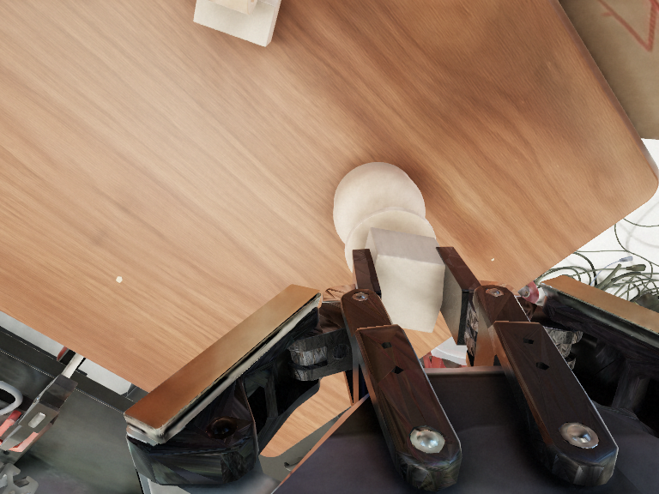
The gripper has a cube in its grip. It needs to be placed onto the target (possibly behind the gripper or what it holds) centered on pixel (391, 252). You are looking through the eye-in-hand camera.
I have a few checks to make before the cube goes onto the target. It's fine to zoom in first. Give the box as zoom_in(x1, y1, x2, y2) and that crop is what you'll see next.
zoom_in(280, 170, 450, 340)
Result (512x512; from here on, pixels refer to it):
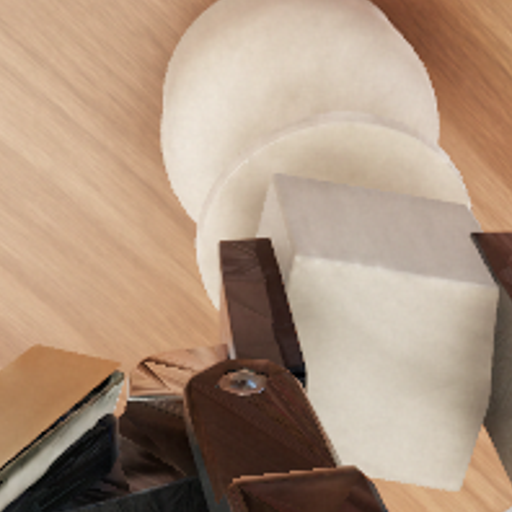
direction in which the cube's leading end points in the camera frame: [0.01, -0.37, 0.93]
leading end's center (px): (345, 278)
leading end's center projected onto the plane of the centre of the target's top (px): (339, 259)
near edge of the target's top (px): (297, 130)
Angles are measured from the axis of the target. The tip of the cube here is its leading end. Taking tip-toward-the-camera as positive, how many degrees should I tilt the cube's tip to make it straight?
8 degrees
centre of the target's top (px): (336, 248)
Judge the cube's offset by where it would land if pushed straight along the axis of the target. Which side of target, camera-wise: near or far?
Far.
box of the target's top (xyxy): [198, 122, 474, 361]
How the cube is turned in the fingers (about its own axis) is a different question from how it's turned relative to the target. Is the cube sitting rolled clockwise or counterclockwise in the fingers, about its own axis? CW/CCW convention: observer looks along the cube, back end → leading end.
clockwise
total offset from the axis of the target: 2.0 mm
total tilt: 8°
